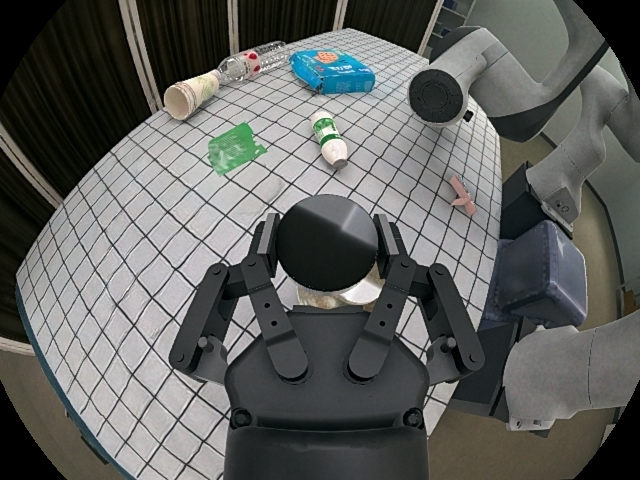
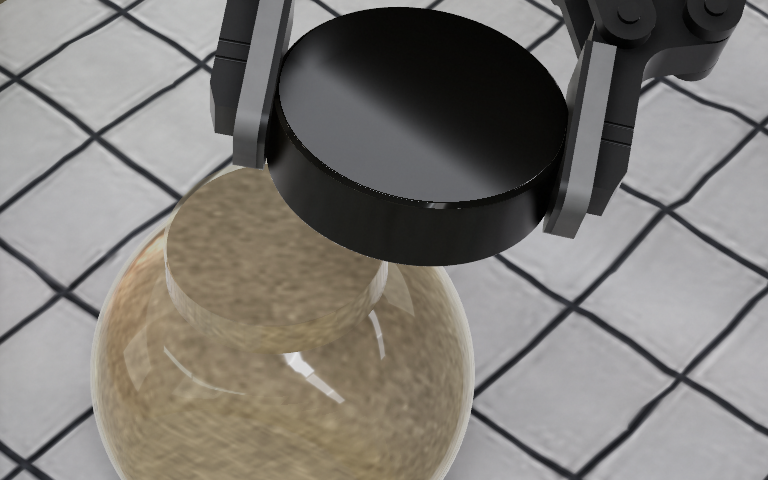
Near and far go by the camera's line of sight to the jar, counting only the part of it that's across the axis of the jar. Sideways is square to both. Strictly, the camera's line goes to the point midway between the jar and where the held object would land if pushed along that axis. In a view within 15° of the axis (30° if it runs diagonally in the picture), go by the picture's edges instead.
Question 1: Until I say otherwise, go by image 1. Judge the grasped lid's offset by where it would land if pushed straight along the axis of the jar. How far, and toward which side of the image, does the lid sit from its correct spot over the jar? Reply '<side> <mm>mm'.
left 29mm
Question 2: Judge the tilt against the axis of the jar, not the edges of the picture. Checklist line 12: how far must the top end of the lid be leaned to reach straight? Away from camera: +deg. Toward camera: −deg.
7°
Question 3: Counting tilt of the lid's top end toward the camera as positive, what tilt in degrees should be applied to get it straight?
-7°
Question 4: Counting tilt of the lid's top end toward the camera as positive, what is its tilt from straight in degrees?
7°
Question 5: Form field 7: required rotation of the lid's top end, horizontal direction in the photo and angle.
Right, 4°
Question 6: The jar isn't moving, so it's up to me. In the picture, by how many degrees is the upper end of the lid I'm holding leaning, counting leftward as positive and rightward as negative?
4°
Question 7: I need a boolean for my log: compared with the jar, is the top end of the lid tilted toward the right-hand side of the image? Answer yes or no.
no
